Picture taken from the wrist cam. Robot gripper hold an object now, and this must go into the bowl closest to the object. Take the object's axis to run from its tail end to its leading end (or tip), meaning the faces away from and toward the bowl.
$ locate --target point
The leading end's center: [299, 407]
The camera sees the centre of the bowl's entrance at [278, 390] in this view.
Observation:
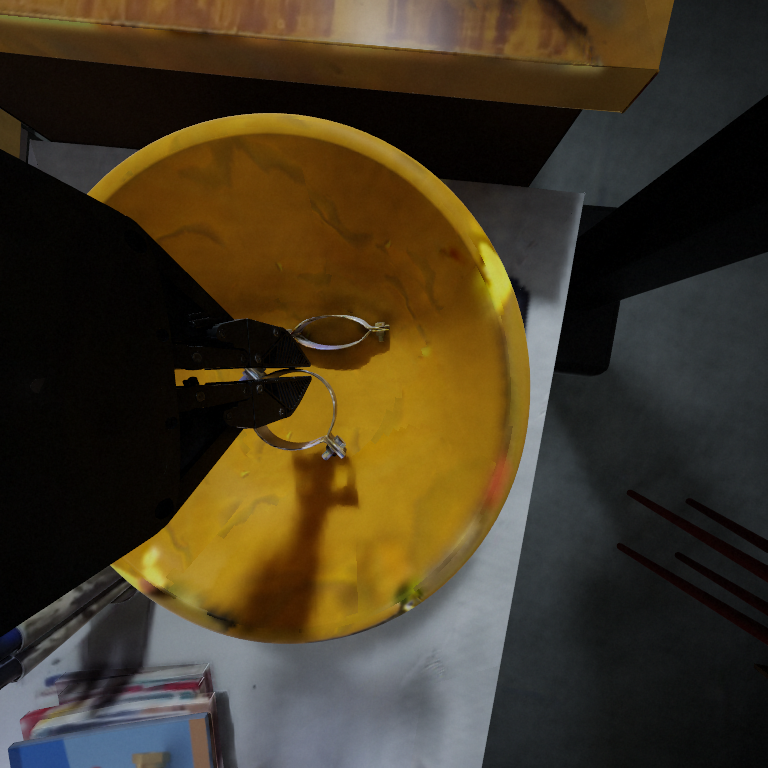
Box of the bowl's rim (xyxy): [98, 187, 476, 578]
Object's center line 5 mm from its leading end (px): [298, 407]
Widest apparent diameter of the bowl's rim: 394 px
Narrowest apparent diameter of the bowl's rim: 375 px
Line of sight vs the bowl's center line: 28°
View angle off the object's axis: 14°
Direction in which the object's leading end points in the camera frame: [-0.10, 0.01, 0.99]
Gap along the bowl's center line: 5.3 mm
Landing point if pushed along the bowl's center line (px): [302, 406]
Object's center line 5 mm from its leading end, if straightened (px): [297, 408]

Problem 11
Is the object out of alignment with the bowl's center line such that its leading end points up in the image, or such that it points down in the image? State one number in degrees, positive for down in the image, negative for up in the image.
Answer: 1

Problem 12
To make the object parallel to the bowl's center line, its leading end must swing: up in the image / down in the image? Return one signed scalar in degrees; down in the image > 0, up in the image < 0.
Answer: -1

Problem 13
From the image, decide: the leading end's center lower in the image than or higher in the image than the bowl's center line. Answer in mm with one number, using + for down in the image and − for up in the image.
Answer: 18.0

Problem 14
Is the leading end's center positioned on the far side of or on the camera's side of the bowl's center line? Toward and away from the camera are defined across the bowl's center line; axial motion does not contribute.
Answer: Camera's side

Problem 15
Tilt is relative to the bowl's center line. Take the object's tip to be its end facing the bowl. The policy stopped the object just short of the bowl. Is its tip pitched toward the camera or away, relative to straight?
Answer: Its tip is pitched away from the camera.

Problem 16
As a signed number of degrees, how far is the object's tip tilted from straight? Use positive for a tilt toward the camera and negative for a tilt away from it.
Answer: -10°
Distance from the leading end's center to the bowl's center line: 24.8 mm
